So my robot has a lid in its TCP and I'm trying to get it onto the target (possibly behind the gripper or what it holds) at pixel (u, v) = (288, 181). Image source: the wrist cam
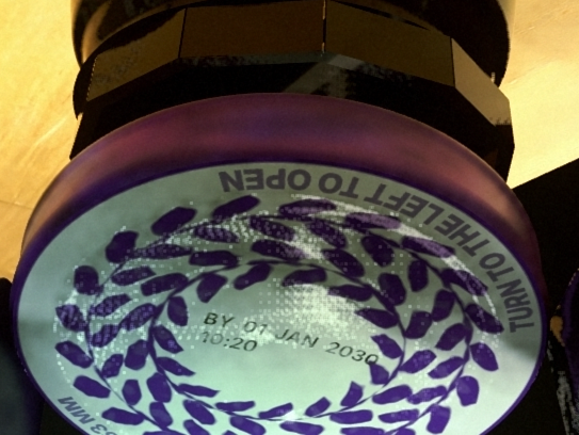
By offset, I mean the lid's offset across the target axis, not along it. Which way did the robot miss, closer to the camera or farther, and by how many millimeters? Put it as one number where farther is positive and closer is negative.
+3 mm

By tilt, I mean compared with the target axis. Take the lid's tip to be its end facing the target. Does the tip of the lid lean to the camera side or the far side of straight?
It leans to the far side, by 22°.

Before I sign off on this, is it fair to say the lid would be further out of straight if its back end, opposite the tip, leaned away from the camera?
No

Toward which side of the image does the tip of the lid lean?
Left

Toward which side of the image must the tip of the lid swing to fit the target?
Right

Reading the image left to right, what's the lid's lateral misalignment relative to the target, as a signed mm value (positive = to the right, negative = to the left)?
-1 mm
